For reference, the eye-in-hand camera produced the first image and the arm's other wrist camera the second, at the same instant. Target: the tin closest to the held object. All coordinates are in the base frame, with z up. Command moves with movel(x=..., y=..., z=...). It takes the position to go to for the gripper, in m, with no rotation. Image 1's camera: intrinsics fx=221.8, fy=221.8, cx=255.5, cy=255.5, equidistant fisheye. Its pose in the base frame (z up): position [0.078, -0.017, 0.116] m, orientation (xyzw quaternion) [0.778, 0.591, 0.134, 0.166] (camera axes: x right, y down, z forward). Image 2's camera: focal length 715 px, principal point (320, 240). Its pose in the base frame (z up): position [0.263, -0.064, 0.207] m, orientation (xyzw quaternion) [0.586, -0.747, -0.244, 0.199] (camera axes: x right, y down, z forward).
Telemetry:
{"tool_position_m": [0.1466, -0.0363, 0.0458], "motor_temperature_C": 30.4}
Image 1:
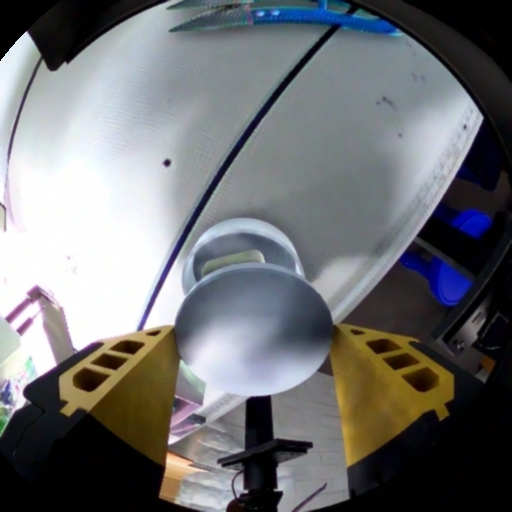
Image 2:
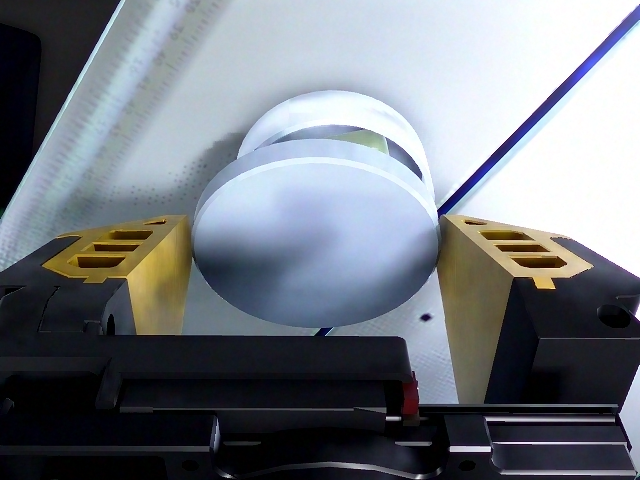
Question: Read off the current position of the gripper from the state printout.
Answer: [0.1466, -0.0363, 0.0458]
